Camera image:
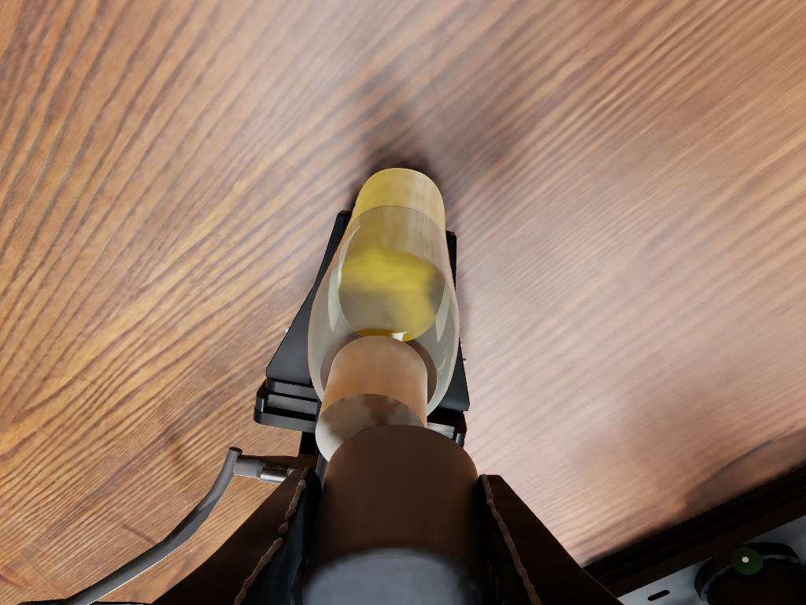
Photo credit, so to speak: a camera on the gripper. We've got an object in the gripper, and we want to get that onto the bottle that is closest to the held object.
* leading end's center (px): [401, 484]
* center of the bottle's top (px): [370, 441]
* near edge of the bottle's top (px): [373, 396]
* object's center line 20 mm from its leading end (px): [397, 574]
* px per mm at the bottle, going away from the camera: 3.3
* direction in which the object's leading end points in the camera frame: [0.03, -0.45, 0.89]
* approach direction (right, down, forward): [0.03, -0.45, 0.89]
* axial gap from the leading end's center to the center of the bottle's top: 12 mm
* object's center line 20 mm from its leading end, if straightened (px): [397, 575]
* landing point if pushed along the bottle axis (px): [403, 443]
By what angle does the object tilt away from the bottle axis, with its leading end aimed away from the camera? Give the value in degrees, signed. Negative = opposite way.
0.3
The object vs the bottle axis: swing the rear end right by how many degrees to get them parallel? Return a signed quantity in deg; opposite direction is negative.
0.0
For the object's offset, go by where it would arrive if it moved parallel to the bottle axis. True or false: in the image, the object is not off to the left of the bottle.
True
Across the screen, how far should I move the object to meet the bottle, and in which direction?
8 mm to the left
